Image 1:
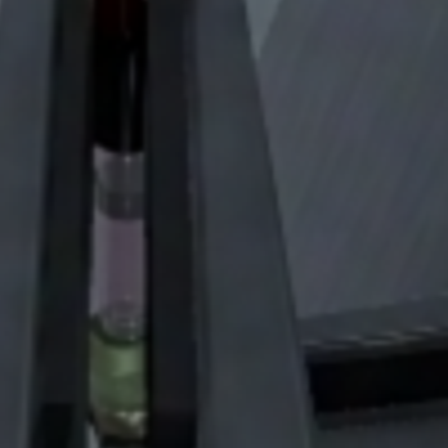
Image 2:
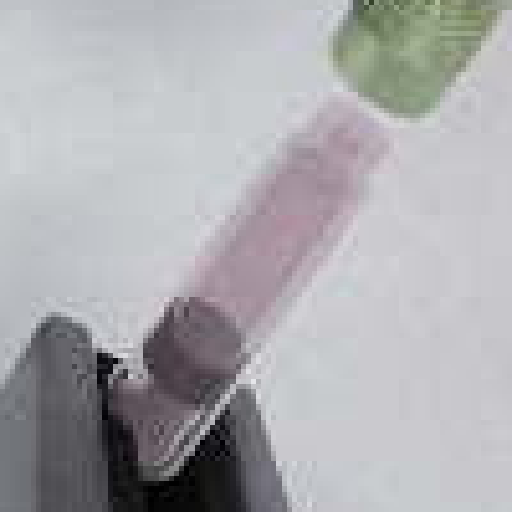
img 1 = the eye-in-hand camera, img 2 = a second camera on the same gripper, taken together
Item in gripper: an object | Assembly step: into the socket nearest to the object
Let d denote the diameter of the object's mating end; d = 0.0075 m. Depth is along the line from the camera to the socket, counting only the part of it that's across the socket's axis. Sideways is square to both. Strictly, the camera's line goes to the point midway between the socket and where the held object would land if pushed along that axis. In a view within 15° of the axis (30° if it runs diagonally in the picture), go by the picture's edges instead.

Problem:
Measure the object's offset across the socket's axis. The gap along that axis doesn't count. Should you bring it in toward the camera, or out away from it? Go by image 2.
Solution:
Out away from it
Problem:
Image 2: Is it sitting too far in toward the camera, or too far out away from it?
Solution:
Too far in toward the camera
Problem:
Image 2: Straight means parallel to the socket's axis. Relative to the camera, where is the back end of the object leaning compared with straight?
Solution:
Toward the camera
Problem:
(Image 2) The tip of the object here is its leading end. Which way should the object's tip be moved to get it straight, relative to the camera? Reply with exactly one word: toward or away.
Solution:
toward
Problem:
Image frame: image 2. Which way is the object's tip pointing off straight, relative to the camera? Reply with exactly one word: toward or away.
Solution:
away
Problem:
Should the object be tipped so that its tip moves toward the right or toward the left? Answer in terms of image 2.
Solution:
Its tip should move toward the left.
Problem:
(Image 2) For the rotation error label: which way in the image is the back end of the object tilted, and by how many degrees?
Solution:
Left, 4°
